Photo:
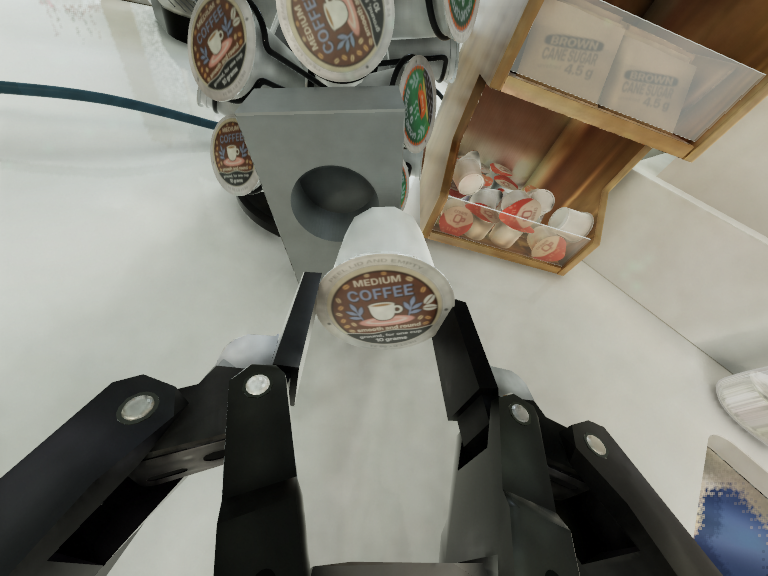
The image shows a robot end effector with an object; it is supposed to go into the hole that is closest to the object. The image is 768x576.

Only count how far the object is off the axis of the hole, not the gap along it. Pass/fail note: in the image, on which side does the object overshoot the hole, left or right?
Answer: Right
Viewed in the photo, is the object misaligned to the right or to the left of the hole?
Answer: Right
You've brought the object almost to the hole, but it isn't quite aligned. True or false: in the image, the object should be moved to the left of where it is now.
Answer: True
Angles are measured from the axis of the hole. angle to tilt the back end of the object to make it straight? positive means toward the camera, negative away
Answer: -7°
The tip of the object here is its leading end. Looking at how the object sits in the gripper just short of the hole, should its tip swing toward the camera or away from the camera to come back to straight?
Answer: Its tip should swing 7° toward the camera.
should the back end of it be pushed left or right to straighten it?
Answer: right
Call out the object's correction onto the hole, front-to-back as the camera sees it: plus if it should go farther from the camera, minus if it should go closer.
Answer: -4.8 mm
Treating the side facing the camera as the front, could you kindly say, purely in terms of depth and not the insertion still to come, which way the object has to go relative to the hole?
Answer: Toward the front
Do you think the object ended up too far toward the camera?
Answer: No
